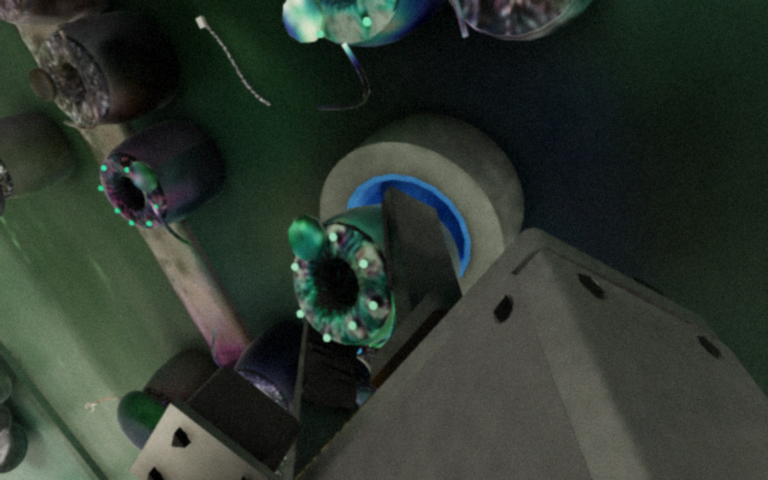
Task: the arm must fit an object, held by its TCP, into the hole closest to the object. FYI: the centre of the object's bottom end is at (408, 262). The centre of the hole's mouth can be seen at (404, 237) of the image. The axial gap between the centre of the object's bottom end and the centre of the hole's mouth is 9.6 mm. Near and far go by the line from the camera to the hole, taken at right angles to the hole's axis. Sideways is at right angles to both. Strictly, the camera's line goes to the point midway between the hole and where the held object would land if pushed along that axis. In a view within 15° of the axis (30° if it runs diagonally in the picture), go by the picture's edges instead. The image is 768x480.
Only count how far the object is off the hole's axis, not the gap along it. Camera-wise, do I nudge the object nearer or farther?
nearer
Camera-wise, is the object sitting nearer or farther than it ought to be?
farther
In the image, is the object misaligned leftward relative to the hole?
No
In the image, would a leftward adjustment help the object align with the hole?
Yes
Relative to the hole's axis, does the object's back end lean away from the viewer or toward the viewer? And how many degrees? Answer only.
Toward, 11 deg
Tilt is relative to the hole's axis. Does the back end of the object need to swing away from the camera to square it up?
Yes
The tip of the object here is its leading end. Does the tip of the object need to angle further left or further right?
Further left
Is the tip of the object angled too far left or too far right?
Too far right
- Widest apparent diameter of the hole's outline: 125 px
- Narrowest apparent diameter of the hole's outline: 97 px
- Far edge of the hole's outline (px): (377, 273)
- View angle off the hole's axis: 39 deg
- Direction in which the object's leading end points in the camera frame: [0.57, -0.13, 0.81]
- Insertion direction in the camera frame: [0.42, -0.49, 0.76]
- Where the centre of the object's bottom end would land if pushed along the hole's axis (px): (417, 250)
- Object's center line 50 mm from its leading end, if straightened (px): (352, 337)
